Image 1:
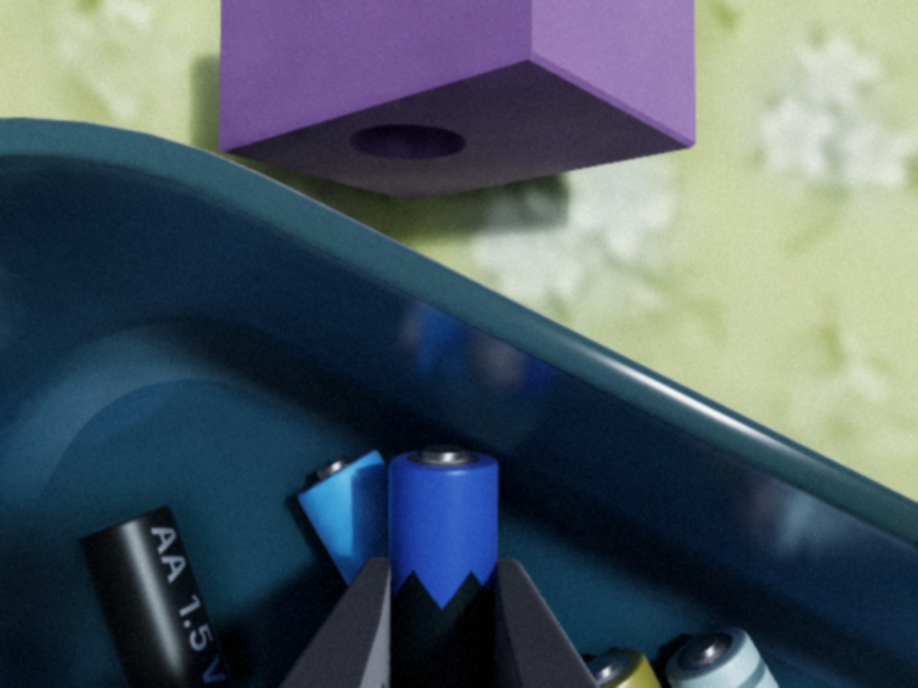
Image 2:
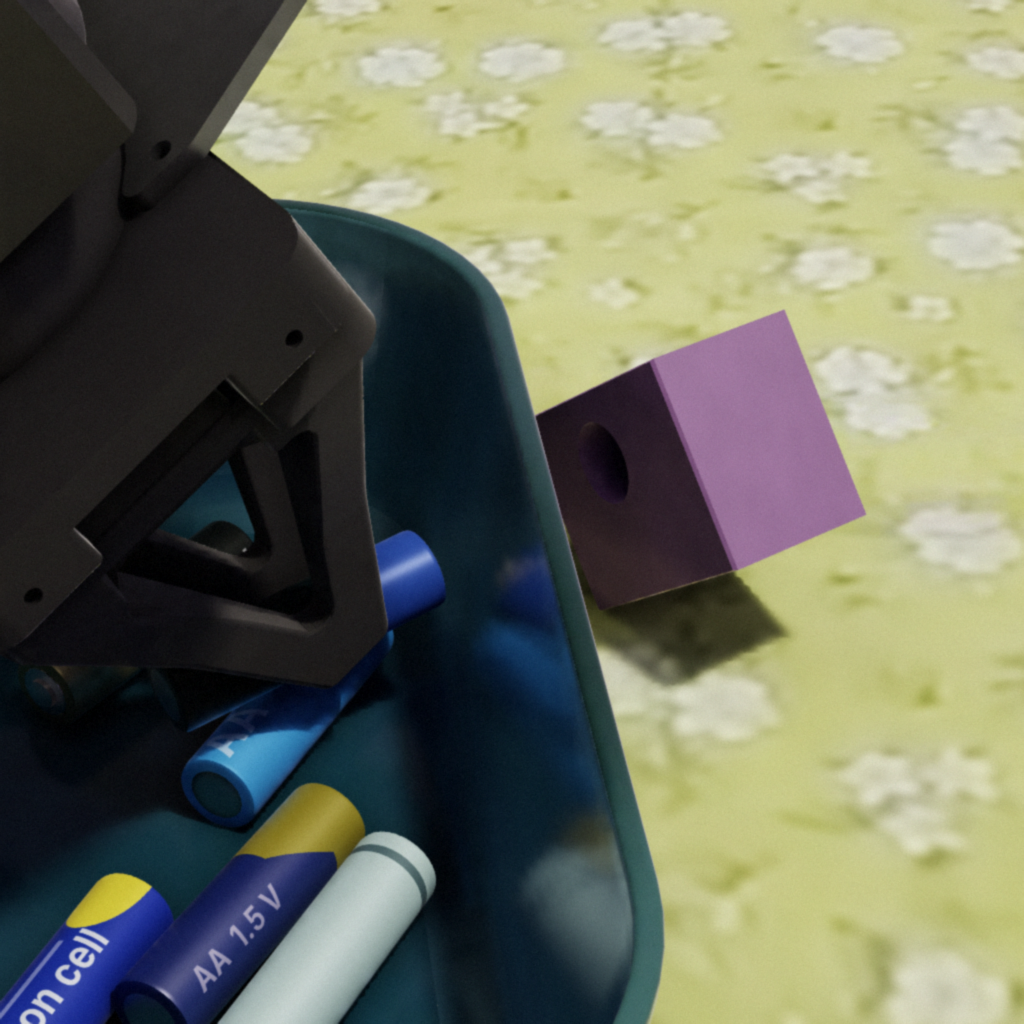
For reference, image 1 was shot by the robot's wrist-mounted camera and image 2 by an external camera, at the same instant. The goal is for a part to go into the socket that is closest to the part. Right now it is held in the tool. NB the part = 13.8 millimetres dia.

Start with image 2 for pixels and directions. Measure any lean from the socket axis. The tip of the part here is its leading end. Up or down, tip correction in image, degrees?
Down 4°
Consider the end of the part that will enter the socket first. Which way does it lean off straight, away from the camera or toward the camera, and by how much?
Toward the camera, 4°
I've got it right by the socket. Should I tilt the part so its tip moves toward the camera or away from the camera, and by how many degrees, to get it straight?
Tip away from the camera, 4°
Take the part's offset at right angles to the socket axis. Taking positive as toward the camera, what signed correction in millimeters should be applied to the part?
-1.9 mm
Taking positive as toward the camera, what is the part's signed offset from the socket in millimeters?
+1.9 mm
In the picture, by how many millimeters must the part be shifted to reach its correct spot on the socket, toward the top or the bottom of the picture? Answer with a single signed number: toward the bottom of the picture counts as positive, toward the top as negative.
-5.1 mm
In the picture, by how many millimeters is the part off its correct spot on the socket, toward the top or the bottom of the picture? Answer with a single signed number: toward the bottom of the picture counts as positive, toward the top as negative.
+5.1 mm
